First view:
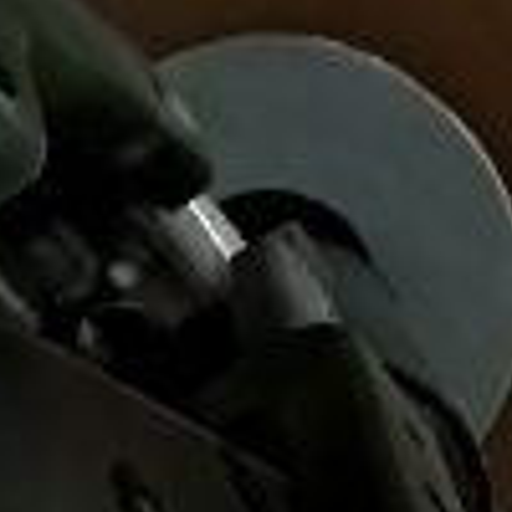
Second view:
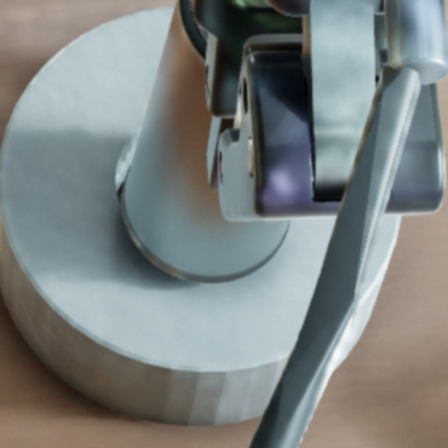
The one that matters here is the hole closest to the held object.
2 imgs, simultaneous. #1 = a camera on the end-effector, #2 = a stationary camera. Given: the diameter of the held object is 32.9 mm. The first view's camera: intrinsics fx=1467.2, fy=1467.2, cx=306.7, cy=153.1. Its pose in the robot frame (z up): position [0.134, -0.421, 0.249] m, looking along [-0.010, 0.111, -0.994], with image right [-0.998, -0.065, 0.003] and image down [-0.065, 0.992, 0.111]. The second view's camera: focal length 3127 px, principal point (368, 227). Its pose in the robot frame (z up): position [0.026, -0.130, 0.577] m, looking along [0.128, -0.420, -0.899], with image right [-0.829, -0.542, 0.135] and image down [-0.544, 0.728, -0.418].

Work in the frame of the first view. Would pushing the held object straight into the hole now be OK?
No. Swing the held object's tail end 3 degrees to the left, pivoting on its leading end. Move the held object 4.0 mm to the left and 5.9 mm toward the top of the picture. Then guide it straight in.
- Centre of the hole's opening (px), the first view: (269, 298)
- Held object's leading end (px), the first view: (295, 343)
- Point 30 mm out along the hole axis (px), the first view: (264, 346)
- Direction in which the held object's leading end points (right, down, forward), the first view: [-0.05, -0.08, 1.00]
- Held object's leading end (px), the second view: (206, 206)
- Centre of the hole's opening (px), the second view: (201, 182)
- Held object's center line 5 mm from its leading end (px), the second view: (209, 195)
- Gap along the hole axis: 4.3 mm
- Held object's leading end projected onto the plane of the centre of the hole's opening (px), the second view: (204, 215)
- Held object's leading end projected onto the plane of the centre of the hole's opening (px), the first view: (295, 336)
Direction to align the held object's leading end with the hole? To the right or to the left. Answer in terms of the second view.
Left
